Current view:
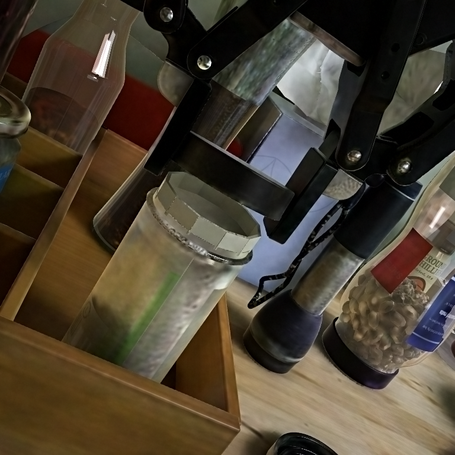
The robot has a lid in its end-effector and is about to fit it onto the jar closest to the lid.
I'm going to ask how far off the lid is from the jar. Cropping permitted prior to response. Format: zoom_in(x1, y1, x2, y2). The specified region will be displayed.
zoom_in(130, 80, 300, 250)
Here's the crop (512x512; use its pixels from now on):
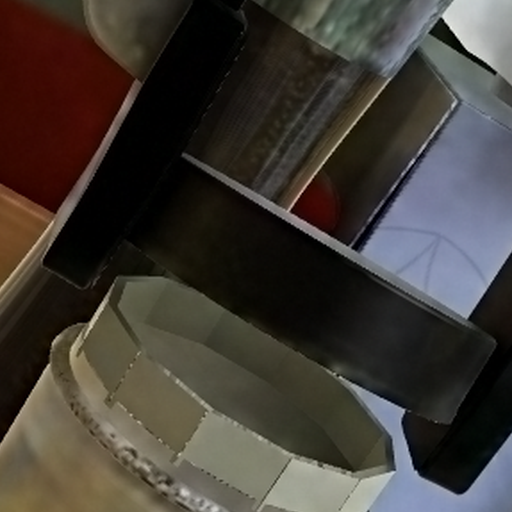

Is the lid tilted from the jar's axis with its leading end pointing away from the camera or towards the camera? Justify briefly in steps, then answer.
If it were straight, the lid would be seen about 74° from end-on
It's seen about 85° from end-on
Its upper end leans 85 - 74 = 11° away from the camera, so its leading end points towards the camera
So: towards
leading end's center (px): [283, 323]
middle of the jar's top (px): [256, 372]
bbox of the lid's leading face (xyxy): [113, 225, 449, 424]
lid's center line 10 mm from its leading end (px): [322, 256]
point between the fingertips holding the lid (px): [245, 380]
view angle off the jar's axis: 72 degrees
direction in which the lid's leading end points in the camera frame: [-0.50, 0.85, 0.14]
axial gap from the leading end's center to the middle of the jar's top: 7.3 mm
